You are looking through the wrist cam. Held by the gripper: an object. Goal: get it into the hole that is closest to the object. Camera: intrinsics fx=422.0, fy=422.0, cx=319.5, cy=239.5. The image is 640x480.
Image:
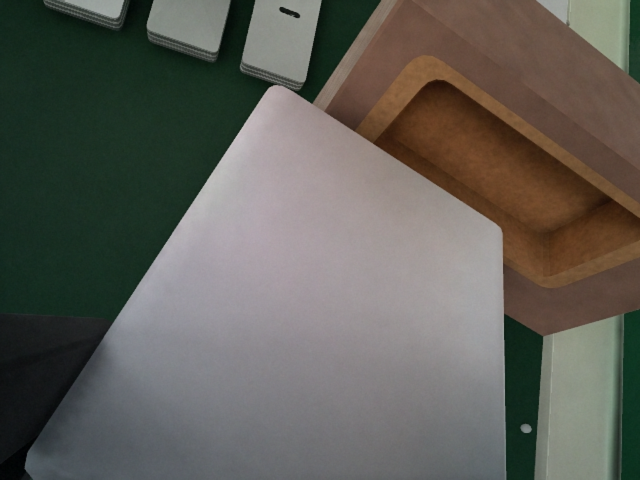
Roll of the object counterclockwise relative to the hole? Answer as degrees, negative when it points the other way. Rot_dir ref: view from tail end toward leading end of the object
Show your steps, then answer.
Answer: Across its leading end, its midline runs from (247, 127) to (463, 259)
Matched to the hole, that would run from (247, 129) to (464, 259)
So it's rolled about 1° clockwise
Final answer: -1
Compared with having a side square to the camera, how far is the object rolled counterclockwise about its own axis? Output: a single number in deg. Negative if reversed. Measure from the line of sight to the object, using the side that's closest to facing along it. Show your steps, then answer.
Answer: Across its leading end, its midline runs from (247, 127) to (463, 259)
Square to the camera, that would run from (239, 163) to (490, 234)
So it's rolled about 21° clockwise
Final answer: -21
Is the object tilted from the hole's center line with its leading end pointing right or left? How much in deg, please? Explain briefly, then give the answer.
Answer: Leading end at (362, 198)
50 mm back along its center line: (288, 452)
If it were straight, that would be at (274, 453)
The difference has a component of 16.6 px right
At about 7.26 px/mm, that's 16.6 / 7.26 = 2.3 mm
Its tail end leans asin(2.3 / 50) = 3° that way, so its leading end points left
Final answer: left, 3 deg
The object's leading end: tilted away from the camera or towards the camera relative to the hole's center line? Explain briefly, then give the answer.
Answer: If it were straight, the object would be seen about 48° from end-on
It's seen about 44° from end-on
Its tail end leans 48 - 44 = 4° towards the camera, so its leading end points away from the camera
Final answer: away
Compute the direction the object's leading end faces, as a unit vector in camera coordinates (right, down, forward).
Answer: [0.26, -0.73, 0.63]
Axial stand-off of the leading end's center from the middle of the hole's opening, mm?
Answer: 8.2 mm
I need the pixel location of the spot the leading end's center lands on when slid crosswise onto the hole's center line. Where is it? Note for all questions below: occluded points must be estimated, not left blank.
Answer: (496, 225)
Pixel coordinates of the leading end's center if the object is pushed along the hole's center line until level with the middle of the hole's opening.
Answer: (371, 171)
